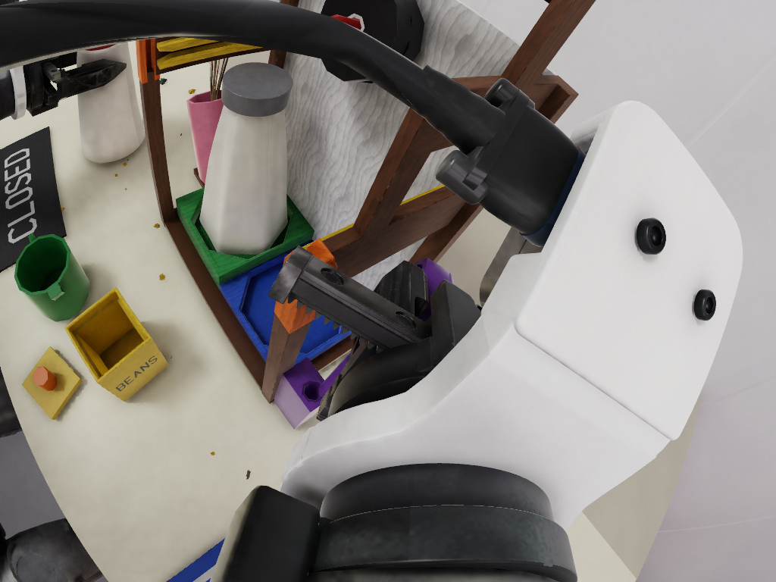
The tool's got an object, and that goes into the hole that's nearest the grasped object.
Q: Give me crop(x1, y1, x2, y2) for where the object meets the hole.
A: crop(270, 340, 370, 440)
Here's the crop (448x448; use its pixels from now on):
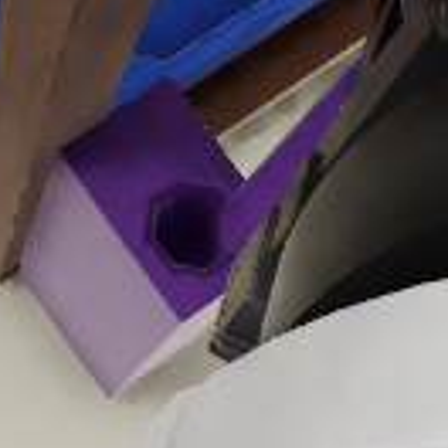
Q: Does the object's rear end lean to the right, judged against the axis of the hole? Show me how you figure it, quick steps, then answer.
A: Bottom at [243, 235]
10 mm back along its center line: [272, 204]
If it were straight, that would be at [257, 220]
The difference has a component of 15.0 px to the right
At about 7.41 px/mm, that's 15.0 / 7.41 = 2.0 mm
Its rear end leans asin(2.0 / 10) = 12° that way, so its bottom points to the left
Answer: yes
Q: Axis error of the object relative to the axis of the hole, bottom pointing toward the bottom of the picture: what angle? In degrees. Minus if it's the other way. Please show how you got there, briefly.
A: Bottom at [243, 235]
10 mm back along its center line: [272, 204]
If it were straight, that would be at [257, 220]
The difference has a component of 17.9 px toward the top of the picture
At about 7.25 px/mm, that's 17.9 / 7.25 = 2.5 mm
Its rear end leans asin(2.5 / 10) = 14° that way, so its bottom points toward the bottom of the picture
Answer: +14
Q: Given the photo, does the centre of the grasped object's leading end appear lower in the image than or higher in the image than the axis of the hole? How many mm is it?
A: lower, 1.3 mm
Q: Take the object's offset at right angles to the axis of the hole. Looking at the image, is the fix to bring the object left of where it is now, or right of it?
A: The fix is to bring it left.
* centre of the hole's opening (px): [195, 226]
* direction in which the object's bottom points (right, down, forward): [-0.51, 0.61, 0.60]
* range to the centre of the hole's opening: 23.9 cm
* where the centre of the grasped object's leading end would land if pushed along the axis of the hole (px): [239, 240]
